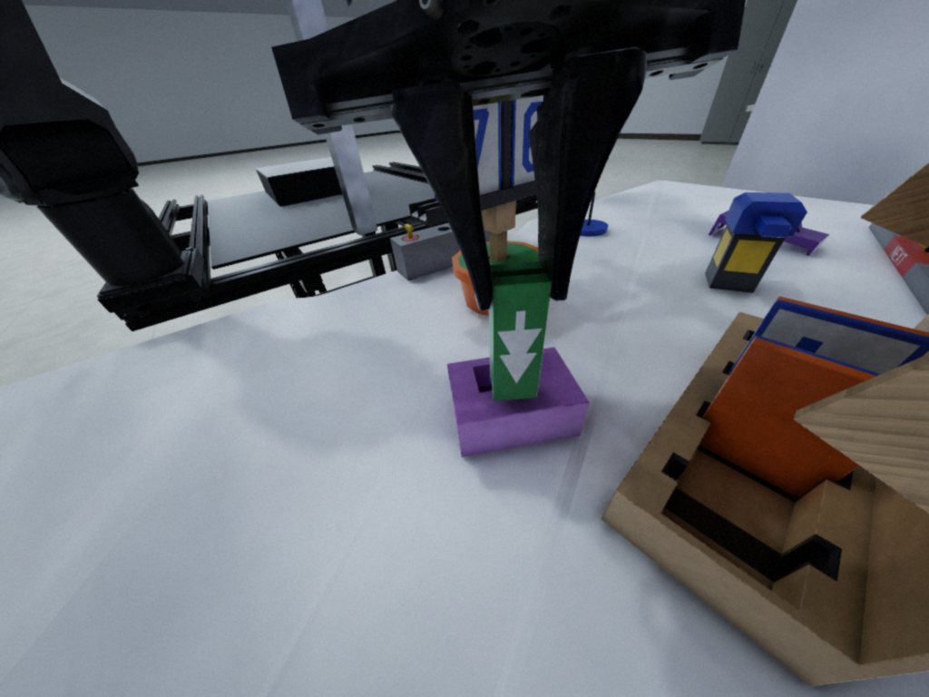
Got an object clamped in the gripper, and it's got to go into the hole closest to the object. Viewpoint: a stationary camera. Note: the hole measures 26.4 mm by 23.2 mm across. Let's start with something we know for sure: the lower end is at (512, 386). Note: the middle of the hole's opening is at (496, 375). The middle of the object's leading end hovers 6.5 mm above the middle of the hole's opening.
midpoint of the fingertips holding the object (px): (518, 298)
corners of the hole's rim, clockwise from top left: (472, 367), (512, 360), (522, 385), (479, 392)
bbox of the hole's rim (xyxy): [472, 360, 522, 392]
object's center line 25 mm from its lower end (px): (514, 353)
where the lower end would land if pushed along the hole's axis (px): (511, 394)
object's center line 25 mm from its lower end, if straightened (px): (513, 353)
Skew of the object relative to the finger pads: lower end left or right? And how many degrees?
3° left
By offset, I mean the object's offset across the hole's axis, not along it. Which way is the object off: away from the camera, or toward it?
toward
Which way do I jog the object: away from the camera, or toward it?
away
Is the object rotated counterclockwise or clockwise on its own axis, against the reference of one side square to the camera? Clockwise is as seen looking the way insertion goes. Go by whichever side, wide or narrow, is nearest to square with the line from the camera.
counterclockwise
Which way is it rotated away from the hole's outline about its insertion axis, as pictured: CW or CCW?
CW
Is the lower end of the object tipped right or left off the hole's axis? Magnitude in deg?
1° left
